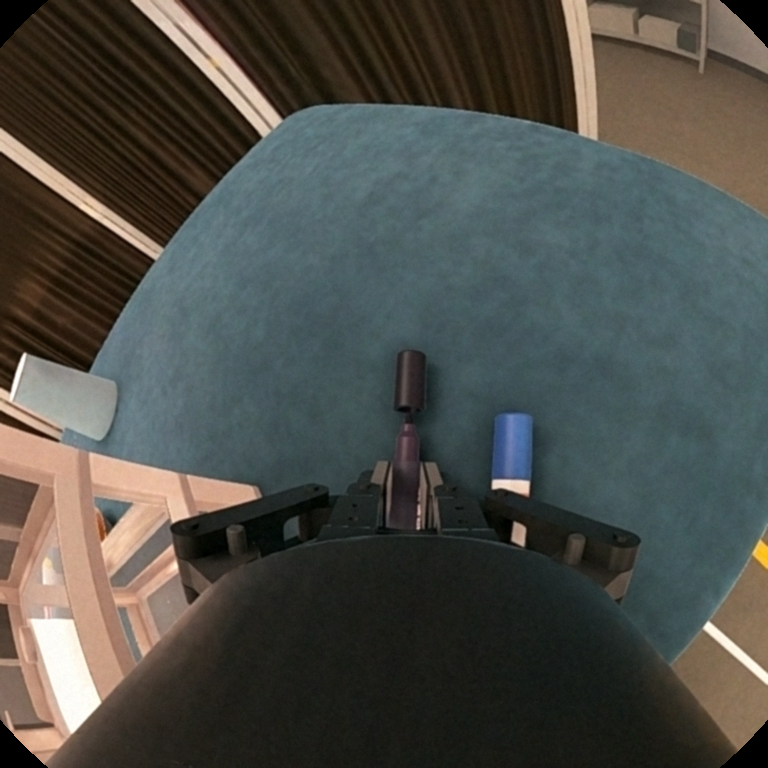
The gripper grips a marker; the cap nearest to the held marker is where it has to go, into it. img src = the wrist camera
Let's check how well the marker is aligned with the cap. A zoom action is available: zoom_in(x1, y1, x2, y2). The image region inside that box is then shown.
zoom_in(370, 370, 470, 470)
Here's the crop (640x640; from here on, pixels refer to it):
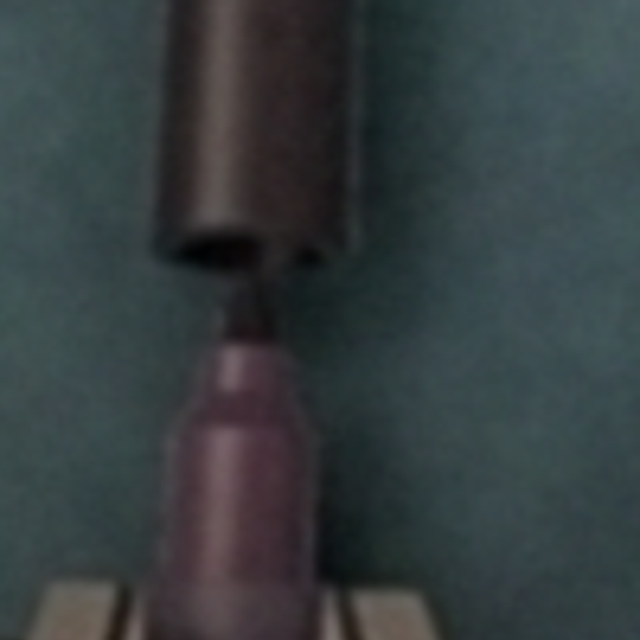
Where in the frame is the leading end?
(250, 271)
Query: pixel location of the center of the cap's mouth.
(250, 256)
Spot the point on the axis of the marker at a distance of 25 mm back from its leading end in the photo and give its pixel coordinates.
(235, 578)
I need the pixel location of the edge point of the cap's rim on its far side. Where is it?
(249, 274)
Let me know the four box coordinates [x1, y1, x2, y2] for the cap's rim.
[176, 236, 325, 274]
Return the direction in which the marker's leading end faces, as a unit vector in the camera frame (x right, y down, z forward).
[0.06, -0.96, 0.27]
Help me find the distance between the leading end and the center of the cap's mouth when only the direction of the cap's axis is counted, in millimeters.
3 mm
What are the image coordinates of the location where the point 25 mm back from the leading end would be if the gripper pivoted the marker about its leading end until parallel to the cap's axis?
(234, 577)
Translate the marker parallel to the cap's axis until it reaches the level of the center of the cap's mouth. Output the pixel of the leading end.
(251, 239)
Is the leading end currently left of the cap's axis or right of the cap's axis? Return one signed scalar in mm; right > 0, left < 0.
0
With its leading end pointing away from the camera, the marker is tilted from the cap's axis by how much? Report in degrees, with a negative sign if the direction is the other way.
-3
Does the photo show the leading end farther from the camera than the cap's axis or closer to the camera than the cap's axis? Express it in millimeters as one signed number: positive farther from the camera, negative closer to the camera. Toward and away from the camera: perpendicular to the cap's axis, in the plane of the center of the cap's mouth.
-5
